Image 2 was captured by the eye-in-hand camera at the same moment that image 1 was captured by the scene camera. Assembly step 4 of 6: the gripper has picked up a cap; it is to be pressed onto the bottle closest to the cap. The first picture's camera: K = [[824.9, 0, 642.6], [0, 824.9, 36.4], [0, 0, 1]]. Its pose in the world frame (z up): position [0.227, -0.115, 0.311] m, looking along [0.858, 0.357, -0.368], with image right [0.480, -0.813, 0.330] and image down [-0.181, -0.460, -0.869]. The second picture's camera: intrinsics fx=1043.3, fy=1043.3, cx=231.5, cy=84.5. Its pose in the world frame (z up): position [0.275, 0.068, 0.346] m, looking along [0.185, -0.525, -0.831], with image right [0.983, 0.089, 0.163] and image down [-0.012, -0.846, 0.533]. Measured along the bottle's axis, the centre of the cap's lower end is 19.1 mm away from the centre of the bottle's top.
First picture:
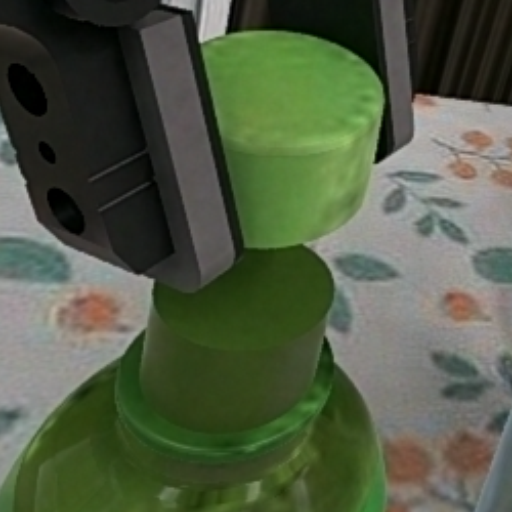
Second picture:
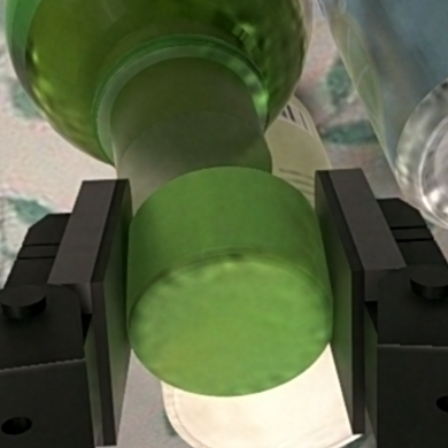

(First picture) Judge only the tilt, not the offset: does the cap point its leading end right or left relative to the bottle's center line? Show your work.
Leading end at (268, 178)
10 mm back along its center line: (275, 126)
If it were straight, that would be at (279, 123)
The difference has a component of 3.6 px left
At about 7.42 px/mm, that's 3.6 / 7.42 = 0.5 mm
Its back end leans asin(0.5 / 10) = 3° that way, so its leading end points right
Final answer: Right

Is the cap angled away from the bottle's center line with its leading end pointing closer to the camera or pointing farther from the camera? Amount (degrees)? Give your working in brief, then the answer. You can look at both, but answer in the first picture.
Leading end at (268, 178)
10 mm back along its center line: (275, 126)
If it were straight, that would be at (279, 123)
The difference has a component of 3.2 px closer to the camera
At about 3.84 px/mm, that's 3.2 / 3.84 = 0.8 mm
Its back end leans asin(0.8 / 10) = 5° that way, so its leading end points farther from the camera
Final answer: Farther, 5°

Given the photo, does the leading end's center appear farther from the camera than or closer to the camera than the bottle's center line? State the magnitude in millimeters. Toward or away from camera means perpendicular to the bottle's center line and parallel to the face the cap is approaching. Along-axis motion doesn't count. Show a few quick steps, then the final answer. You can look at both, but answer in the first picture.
The first picture: leading end at (268, 178), bottle at (248, 286)
The second picture: leading end at (224, 242), bottle at (195, 176)
Let g be the gap along the axis, d the offset away from the first picture's camera, and s the offset to the right in the first picture
s ≈ -0.2 mm
In the first picture it looks 15.7 mm out along the axis: 0.73 g + 0.69 d = 15.7
In the second picture it looks 10.6 mm out along the axis: 0.62 g - 0.42 d + 0.66 s = 10.6
Solving: g = 19.1 mm, d = 2.6 mm
Final answer: Farther, 2.6 mm

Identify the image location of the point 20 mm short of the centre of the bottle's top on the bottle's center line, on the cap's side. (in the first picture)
(268, 183)

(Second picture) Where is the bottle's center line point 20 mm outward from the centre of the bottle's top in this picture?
(213, 256)

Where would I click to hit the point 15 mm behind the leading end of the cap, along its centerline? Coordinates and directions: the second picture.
(231, 315)

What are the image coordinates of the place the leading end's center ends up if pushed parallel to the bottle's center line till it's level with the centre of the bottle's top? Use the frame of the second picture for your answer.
(206, 166)

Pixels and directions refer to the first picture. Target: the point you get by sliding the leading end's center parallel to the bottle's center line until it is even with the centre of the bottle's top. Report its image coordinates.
(248, 274)

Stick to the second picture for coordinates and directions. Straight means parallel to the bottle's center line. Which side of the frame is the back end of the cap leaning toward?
Left

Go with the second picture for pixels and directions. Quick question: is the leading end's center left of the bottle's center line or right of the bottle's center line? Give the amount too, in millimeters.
Right, 2.0 mm

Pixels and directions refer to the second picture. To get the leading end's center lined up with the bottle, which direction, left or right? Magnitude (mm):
Left, 2.0 mm
